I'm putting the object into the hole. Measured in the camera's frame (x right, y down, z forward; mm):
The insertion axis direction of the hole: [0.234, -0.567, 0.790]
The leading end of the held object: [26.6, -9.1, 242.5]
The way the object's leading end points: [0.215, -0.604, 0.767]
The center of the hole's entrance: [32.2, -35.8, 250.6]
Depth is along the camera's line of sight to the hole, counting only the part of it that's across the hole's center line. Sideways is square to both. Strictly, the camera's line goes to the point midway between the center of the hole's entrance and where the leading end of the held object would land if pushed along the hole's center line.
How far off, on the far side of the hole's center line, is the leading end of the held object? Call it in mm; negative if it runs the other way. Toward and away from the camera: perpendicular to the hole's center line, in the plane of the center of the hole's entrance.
16.8

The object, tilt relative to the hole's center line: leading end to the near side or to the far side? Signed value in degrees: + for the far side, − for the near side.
-2

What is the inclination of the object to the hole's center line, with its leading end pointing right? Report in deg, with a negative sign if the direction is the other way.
-1
